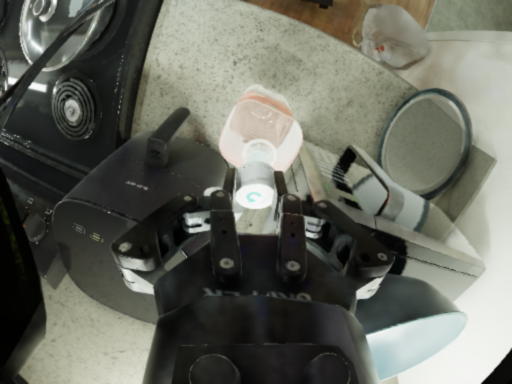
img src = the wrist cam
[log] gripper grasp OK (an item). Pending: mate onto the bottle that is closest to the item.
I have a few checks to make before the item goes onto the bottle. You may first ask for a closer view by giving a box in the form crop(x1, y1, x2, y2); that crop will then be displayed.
crop(200, 120, 300, 220)
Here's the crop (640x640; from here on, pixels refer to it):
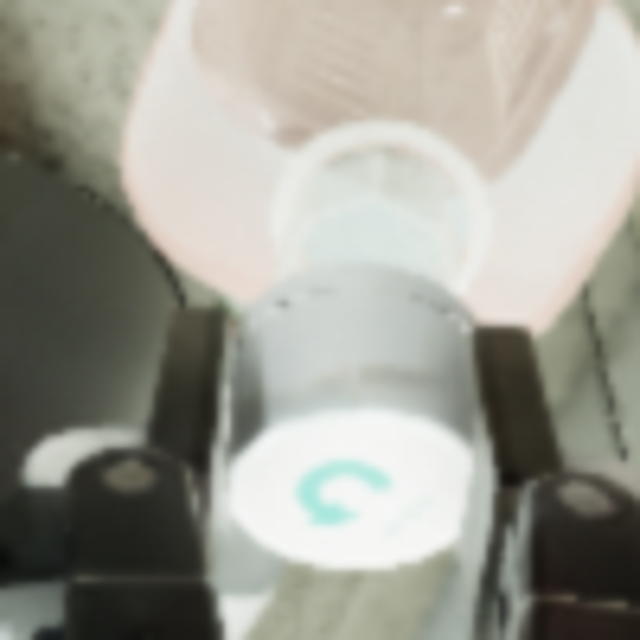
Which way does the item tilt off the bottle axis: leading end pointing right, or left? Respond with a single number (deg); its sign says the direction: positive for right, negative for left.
-3
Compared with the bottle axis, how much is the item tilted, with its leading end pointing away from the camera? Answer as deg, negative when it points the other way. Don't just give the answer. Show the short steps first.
Leading end at [359, 352]
20 mm back along its center line: [357, 477]
If it were straight, that would be at [351, 432]
The difference has a component of 48.9 px away from the camera
At about 7.66 px/mm, that's 48.9 / 7.66 = 6.4 mm
Its back end leans asin(6.4 / 20) = 19° that way, so its leading end points toward the camera
=> -19
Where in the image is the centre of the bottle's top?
[367, 280]
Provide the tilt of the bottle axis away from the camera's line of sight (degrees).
24°
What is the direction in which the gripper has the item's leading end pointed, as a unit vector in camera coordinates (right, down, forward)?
[0.01, -0.76, 0.65]
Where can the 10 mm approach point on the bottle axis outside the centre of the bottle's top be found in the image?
[364, 312]
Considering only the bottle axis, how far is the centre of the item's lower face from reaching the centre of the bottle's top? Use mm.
20.2 mm
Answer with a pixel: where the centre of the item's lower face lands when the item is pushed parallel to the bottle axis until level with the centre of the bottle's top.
[365, 285]
